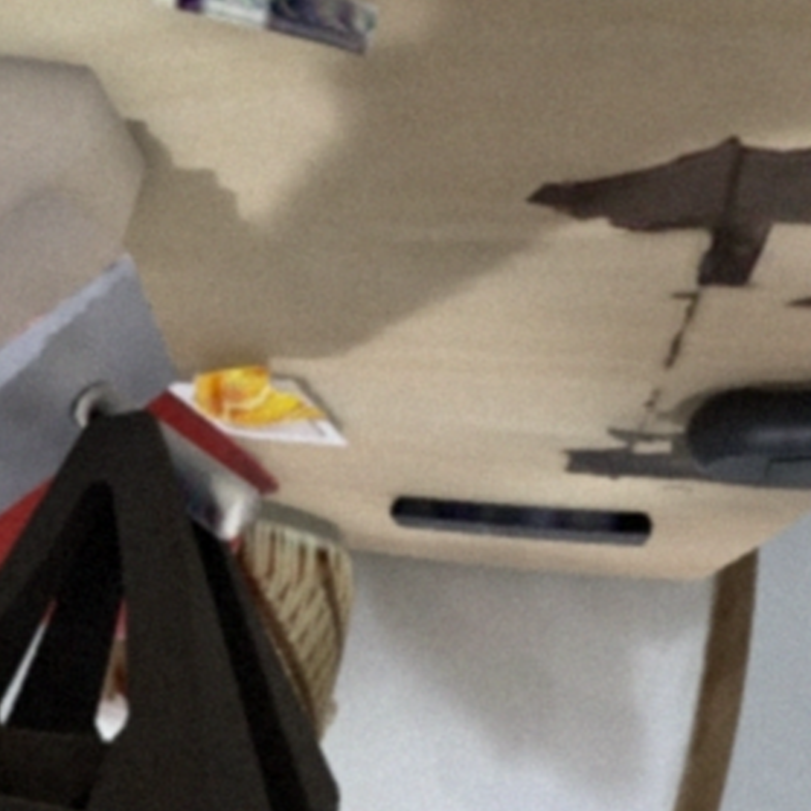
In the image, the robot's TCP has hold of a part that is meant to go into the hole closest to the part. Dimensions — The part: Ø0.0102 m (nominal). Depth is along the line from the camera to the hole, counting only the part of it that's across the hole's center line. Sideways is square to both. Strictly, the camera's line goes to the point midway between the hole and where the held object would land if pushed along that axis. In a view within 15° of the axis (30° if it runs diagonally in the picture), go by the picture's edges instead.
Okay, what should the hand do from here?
Tilt the part's rear end 8° to the left and 7° further from the camera, pivoting on its leading end. Then slide it straight in.
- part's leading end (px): (93, 403)
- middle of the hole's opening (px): (92, 404)
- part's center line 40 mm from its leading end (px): (225, 504)
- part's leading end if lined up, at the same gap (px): (93, 405)
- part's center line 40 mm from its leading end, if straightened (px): (211, 535)
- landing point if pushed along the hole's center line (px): (92, 402)
